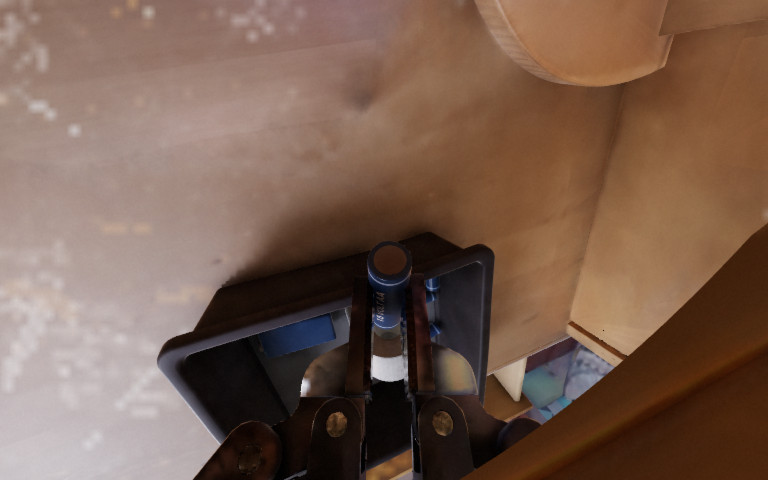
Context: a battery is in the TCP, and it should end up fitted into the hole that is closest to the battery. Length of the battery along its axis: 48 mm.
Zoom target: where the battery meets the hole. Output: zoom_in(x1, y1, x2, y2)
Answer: zoom_in(290, 210, 470, 390)
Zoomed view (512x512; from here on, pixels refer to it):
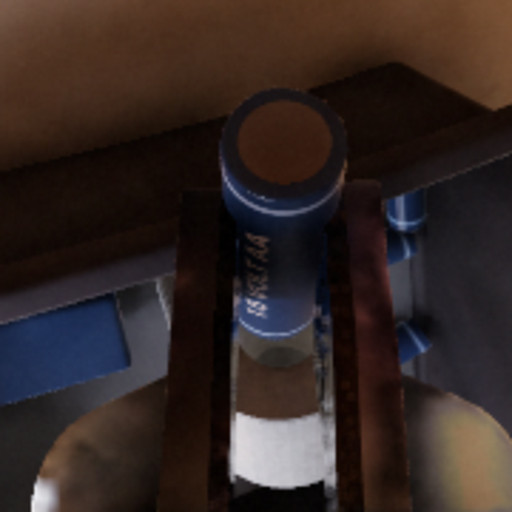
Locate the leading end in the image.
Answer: [273, 296]
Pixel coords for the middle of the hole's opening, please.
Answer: [278, 323]
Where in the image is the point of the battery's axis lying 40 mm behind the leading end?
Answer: [278, 171]
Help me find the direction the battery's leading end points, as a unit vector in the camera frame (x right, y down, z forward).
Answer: [-0.01, 0.59, 0.81]
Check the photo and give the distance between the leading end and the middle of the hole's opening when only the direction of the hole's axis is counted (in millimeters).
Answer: 13.4 mm
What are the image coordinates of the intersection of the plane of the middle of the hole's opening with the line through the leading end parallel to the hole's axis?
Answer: [277, 339]
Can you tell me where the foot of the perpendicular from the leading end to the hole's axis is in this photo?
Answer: [275, 280]
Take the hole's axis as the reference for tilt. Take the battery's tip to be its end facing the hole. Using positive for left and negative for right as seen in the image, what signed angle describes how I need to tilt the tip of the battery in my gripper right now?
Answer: -3°
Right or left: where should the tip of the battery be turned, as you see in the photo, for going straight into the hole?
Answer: right
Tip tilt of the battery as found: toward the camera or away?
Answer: As found, the tip is tilted 11° away from the camera.
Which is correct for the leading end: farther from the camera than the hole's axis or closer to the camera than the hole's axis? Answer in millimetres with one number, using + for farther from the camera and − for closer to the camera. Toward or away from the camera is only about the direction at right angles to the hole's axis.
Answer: -2.9
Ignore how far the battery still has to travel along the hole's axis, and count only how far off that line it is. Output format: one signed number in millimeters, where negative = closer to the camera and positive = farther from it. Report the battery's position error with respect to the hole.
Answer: -2.9
